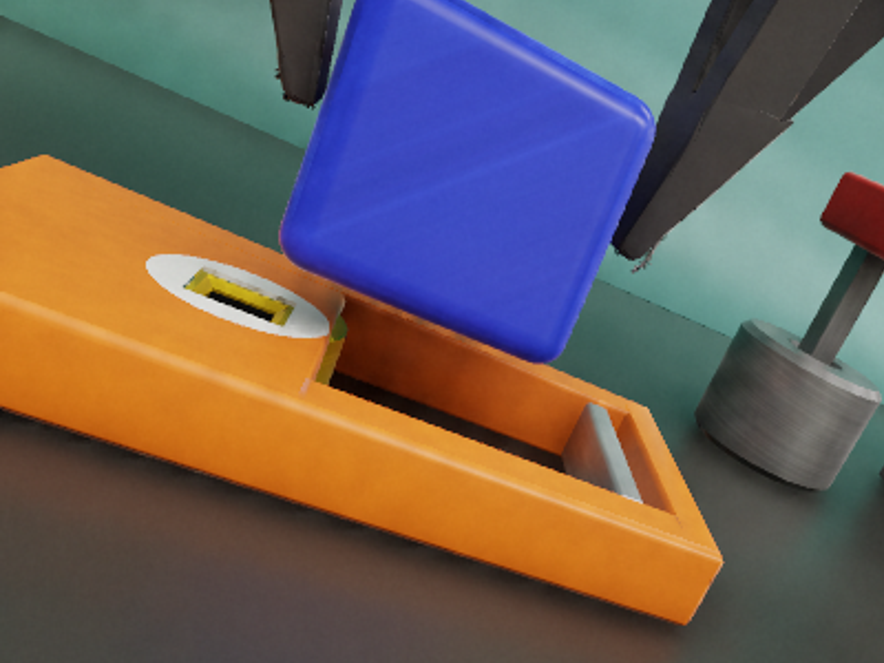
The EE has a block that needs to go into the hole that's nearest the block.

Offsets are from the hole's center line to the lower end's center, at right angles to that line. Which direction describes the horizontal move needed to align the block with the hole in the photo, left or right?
Right
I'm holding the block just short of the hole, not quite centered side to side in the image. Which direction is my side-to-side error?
Leftward.
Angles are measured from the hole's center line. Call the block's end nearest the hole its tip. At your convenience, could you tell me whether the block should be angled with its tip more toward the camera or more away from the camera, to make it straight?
Away
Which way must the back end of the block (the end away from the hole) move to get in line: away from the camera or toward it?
Toward it
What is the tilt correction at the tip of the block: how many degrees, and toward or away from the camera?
4° away from the camera
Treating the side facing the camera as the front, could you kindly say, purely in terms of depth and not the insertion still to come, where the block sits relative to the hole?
Behind it
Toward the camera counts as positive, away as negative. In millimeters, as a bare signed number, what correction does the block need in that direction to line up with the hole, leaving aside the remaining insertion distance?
2.9
